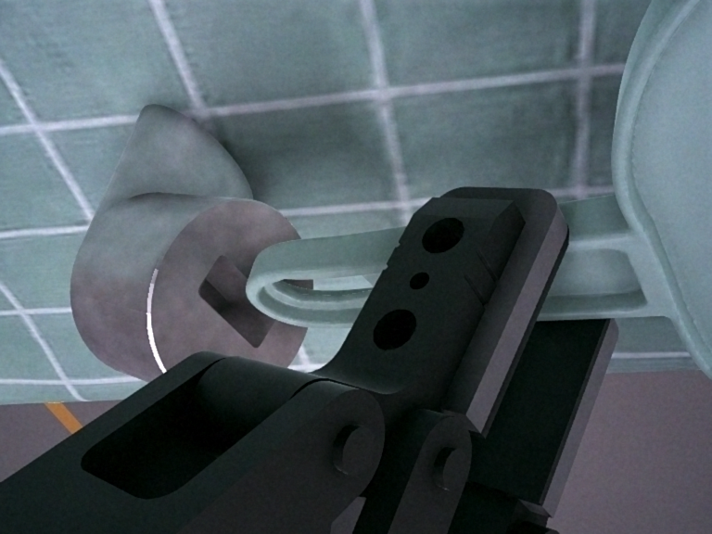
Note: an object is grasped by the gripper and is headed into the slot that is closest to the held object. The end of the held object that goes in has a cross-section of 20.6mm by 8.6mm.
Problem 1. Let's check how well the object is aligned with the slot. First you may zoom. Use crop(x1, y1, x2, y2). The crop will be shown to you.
crop(170, 200, 400, 430)
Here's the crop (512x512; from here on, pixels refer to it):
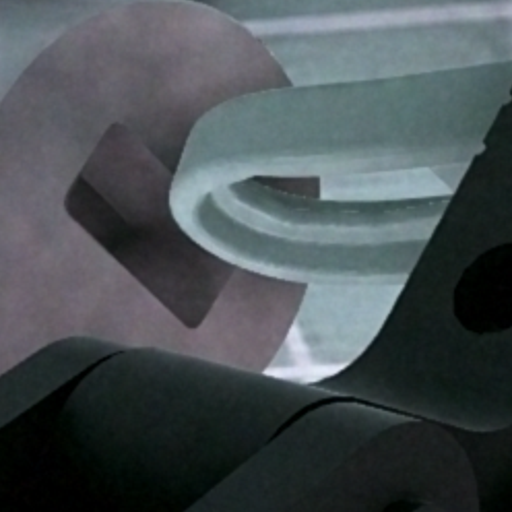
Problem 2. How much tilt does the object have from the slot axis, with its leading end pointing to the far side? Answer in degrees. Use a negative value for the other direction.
-6.9
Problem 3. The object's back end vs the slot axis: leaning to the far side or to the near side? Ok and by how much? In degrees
6.9° to the far side
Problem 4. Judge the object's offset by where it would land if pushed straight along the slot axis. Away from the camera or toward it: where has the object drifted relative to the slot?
Away from it
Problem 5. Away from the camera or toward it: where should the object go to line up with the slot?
Toward it
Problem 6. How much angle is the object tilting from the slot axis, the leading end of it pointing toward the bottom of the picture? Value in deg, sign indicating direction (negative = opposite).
+12.8
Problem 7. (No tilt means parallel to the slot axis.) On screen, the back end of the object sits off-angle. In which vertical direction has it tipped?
Up
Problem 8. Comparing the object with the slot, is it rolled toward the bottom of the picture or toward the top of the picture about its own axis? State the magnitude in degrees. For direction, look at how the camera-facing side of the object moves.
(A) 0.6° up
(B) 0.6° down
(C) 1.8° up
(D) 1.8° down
D
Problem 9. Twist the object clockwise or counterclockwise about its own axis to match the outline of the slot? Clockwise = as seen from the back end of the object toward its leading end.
Clockwise
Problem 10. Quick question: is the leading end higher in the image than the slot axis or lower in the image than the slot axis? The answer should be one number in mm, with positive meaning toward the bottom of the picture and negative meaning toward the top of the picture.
-3
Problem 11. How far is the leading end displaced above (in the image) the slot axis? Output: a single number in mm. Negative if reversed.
+3
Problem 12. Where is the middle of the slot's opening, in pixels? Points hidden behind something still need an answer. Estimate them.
(156, 228)
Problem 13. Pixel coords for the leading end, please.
(195, 200)
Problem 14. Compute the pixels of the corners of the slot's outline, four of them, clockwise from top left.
(116, 116), (246, 251), (194, 334), (56, 202)
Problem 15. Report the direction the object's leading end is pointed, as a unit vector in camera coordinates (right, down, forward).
[-0.83, 0.09, 0.55]
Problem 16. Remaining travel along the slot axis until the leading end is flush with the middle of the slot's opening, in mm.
3 mm
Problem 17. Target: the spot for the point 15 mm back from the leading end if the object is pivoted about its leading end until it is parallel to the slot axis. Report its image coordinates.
(304, 222)
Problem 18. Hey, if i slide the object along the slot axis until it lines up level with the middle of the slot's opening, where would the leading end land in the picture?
(173, 196)
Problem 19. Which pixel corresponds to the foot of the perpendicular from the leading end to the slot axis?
(178, 233)
